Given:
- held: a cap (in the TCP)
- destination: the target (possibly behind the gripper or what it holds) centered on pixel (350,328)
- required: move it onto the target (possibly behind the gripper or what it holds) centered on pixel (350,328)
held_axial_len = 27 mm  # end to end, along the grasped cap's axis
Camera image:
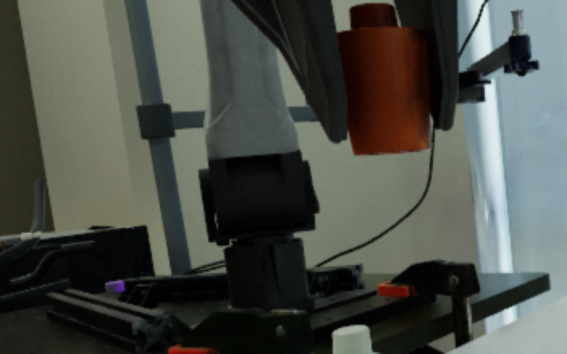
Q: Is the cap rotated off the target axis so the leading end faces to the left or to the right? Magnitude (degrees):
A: 1° left
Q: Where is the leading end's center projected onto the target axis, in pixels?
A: (329, 157)
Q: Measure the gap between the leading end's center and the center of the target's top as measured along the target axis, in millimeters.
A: 31.5
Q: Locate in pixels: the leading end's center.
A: (392, 153)
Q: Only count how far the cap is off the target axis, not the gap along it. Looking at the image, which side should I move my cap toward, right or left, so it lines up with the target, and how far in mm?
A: Left, 11.6 mm
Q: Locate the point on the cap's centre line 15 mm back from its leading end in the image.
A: (385, 73)
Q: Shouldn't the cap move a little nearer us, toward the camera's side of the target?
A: Yes
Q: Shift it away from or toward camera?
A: Toward
